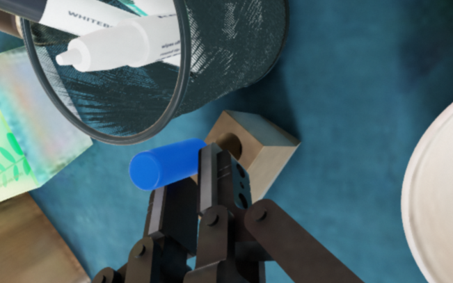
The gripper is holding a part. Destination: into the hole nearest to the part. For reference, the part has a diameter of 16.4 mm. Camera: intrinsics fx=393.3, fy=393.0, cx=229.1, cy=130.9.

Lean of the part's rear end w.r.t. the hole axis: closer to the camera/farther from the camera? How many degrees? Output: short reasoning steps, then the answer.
Leading end at [194, 155]
30 mm back along its center line: [161, 166]
If it were straight, that would be at [147, 156]
The difference has a component of 12.3 px closer to the camera
At about 1.85 px/mm, that's 12.3 / 1.85 = 6.6 mm
Its rear end leans asin(6.6 / 30) = 13° that way, so its leading end points farther from the camera
=> 13° closer

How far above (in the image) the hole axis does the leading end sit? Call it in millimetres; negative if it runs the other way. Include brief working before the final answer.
Leading end at [194, 155], hole at [227, 149]
Gap along the axis ≈ 26.5 mm
Pushed straight in, it lands at [227, 154]
Its miss has a component of 5.7 px down in the image
Scale that way ≈ 1.94 px/mm
Offset = 5.7 / 1.94 = 2.9 mm
=> -2.9

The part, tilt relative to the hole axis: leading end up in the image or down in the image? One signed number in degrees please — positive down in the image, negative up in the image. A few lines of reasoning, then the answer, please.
Leading end at [194, 155]
30 mm back along its center line: [161, 166]
If it were straight, that would be at [147, 156]
The difference has a component of 9.8 px down in the image
At about 2.56 px/mm, that's 9.8 / 2.56 = 3.8 mm
Its rear end leans asin(3.8 / 30) = 7° that way, so its leading end points up in the image
=> -7

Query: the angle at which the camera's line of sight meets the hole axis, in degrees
34

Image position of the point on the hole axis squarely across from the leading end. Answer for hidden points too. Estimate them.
[195, 149]
